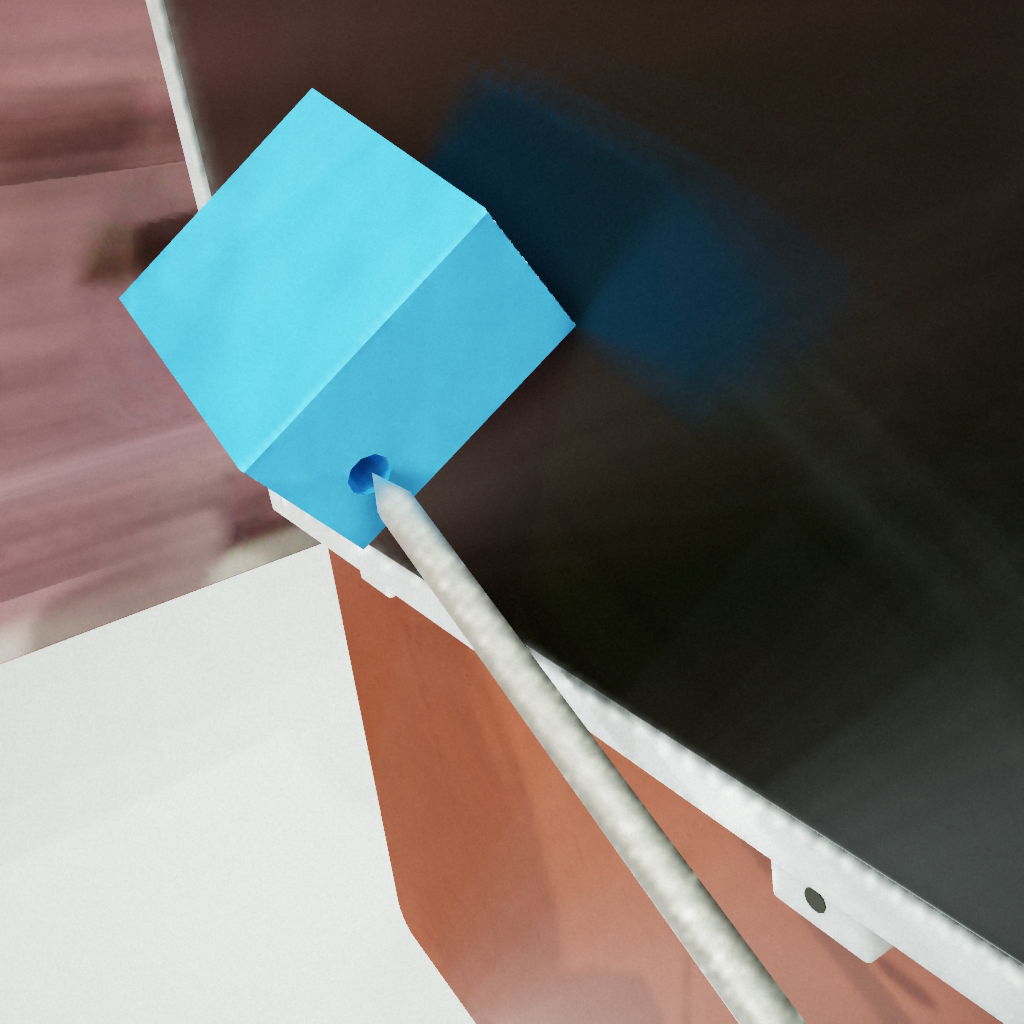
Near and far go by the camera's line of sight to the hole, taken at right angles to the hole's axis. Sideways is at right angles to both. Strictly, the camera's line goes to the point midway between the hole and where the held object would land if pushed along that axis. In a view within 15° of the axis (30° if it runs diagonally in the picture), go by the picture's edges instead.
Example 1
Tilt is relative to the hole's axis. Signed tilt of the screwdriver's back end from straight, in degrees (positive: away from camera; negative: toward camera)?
+9.2°
